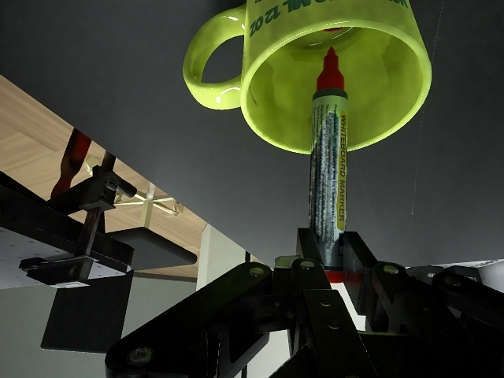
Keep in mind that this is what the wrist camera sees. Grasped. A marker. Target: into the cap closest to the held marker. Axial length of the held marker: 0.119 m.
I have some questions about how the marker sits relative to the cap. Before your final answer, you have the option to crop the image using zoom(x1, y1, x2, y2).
zoom(250, 0, 400, 150)
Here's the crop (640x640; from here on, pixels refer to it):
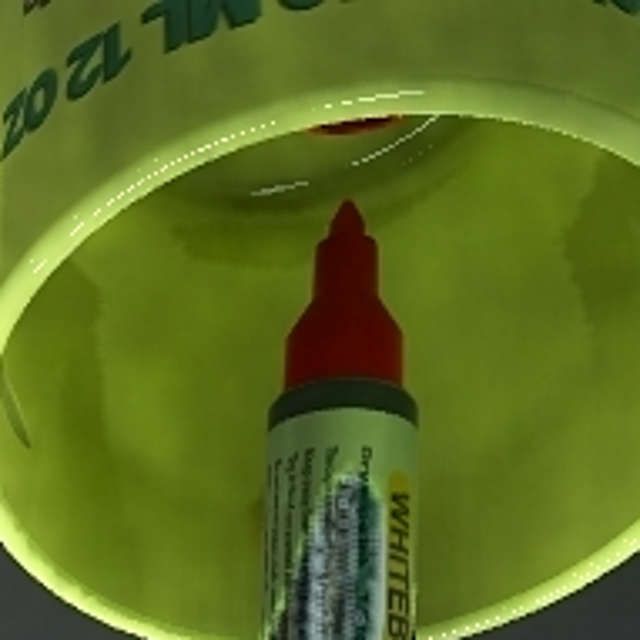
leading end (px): x=347, y=201
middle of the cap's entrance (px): x=349, y=105
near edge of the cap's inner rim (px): x=349, y=77
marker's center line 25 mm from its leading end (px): x=342, y=395
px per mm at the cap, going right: 8.2
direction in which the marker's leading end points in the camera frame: [0.06, -0.99, 0.14]
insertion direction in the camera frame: [0.01, -1.00, -0.04]
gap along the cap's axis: 13.6 mm
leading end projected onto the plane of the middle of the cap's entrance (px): x=350, y=87

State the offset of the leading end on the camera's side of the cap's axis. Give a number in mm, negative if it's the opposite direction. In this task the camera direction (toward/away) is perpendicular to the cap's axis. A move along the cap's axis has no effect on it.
4.8

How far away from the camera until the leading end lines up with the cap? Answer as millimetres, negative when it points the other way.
4.8

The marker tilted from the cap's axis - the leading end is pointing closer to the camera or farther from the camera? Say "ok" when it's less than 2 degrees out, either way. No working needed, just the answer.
farther

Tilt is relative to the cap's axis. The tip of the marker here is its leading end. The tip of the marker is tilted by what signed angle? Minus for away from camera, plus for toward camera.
-11°
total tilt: 11 degrees
